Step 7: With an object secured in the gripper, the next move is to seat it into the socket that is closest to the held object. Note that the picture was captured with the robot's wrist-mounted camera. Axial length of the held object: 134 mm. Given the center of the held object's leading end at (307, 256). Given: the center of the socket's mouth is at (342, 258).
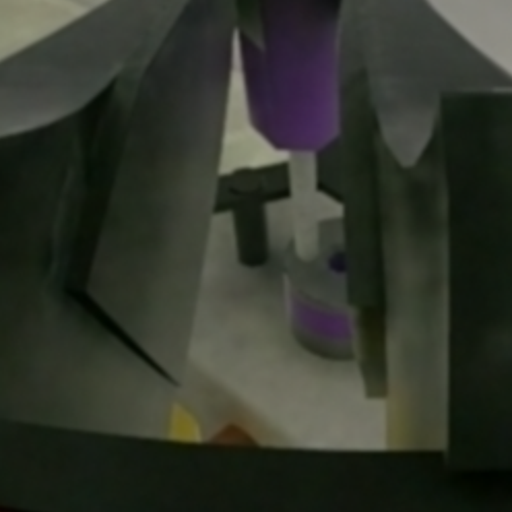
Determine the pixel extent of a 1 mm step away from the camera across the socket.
3.2
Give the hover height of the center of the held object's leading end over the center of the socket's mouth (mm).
2.2 mm
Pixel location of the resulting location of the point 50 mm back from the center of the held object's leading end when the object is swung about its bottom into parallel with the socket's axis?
(300, 102)
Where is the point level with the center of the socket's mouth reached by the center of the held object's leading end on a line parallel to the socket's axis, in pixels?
(308, 262)
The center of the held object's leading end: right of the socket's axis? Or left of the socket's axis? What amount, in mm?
Left, 8.2 mm
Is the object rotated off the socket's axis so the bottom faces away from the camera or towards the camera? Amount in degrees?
Away, 18 degrees
